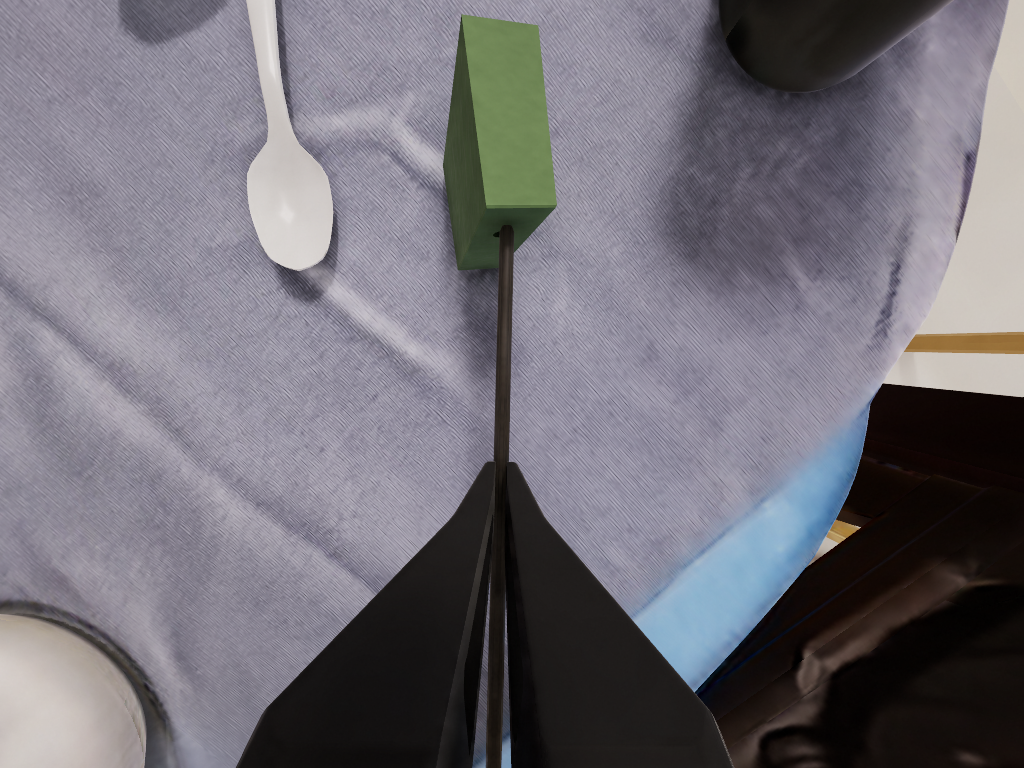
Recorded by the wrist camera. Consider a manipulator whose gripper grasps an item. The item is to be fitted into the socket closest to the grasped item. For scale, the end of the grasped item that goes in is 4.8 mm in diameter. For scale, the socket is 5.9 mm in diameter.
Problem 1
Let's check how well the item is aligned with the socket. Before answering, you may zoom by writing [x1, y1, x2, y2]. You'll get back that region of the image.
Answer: [460, 210, 590, 340]
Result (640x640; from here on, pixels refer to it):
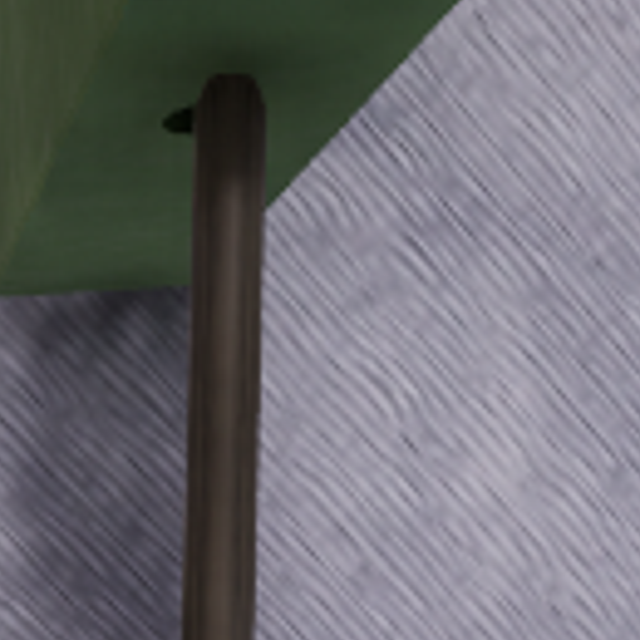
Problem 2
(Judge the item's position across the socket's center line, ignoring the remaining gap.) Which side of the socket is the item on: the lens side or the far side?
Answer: the lens side
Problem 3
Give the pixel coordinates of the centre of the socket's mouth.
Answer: (207, 119)
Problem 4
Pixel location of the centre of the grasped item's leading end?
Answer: (231, 82)
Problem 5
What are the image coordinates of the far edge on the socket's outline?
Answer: (209, 134)
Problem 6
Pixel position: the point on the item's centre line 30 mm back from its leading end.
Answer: (219, 580)
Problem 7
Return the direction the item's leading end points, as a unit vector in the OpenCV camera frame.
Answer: [0.03, -0.99, -0.14]
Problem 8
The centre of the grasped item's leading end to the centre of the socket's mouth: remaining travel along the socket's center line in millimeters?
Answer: 0.6 mm
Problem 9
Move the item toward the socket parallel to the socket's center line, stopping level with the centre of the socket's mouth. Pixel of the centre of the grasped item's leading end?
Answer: (230, 71)
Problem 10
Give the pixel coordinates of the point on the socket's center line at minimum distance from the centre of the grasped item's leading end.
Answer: (208, 129)
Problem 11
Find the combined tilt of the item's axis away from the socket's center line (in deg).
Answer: 9°
